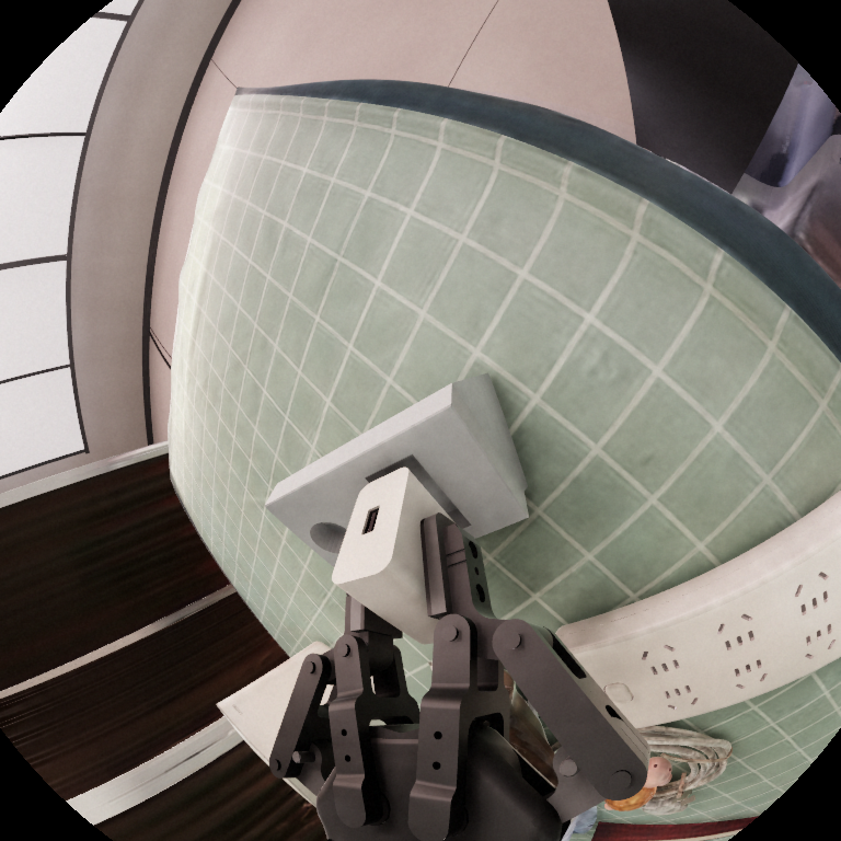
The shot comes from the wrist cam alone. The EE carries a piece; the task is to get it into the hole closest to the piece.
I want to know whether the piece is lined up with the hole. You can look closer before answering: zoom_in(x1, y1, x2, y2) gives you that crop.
zoom_in(280, 310, 600, 630)
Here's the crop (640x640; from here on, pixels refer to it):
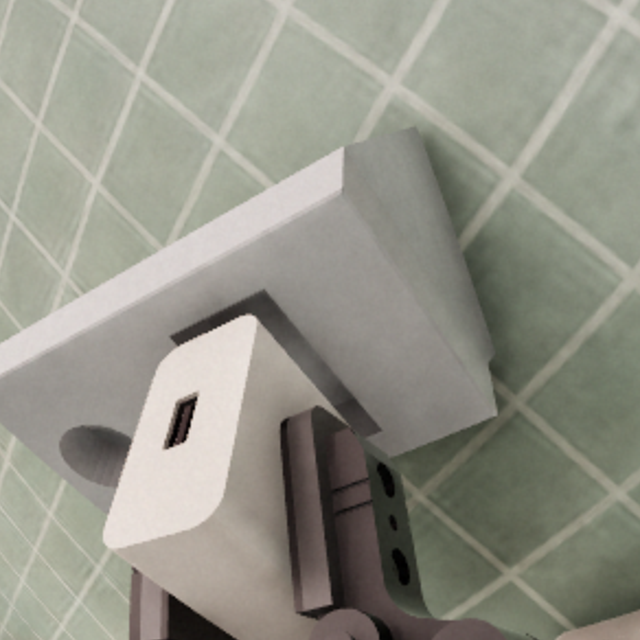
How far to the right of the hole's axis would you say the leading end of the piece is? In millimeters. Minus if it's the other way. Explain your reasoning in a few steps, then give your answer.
Leading end at (278, 407), hole at (280, 386)
Gap along the axis ≈ 9.6 mm
Pushed straight in, it lands at (281, 377)
Its miss has a component of 0.6 px to the right
Scale that way ≈ 4.39 px/mm
Offset = 0.6 / 4.39 = 0.1 mm
=> 0.1
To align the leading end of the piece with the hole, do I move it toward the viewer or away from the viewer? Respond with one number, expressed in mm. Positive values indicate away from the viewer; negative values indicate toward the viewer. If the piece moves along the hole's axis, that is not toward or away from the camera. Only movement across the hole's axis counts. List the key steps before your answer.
Leading end at (278, 407), hole at (280, 386)
Gap along the axis ≈ 9.6 mm
Pushed straight in, it lands at (281, 377)
Its miss has a component of 10.1 px toward the viewer
Scale that way ≈ 3.14 px/mm
Offset = 10.1 / 3.14 = 3.2 mm
=> 3.2
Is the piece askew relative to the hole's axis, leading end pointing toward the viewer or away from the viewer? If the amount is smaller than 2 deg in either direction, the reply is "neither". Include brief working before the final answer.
Leading end at (278, 407)
50 mm back along its center line: (248, 610)
If it were straight, that would be at (250, 610)
The difference has a component of 0.5 px away from the viewer
At about 2.62 px/mm, that's 0.5 / 2.62 = 0.2 mm
Its back end leans asin(0.2 / 50) = 0° that way
=> neither
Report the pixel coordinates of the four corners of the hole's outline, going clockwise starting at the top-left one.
(168, 336), (264, 288), (383, 430), (293, 465)
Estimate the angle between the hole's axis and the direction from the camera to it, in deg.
44
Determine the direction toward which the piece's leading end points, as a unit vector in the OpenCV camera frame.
[0.10, -0.51, 0.85]
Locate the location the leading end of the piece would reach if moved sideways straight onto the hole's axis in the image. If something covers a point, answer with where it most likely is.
(276, 417)
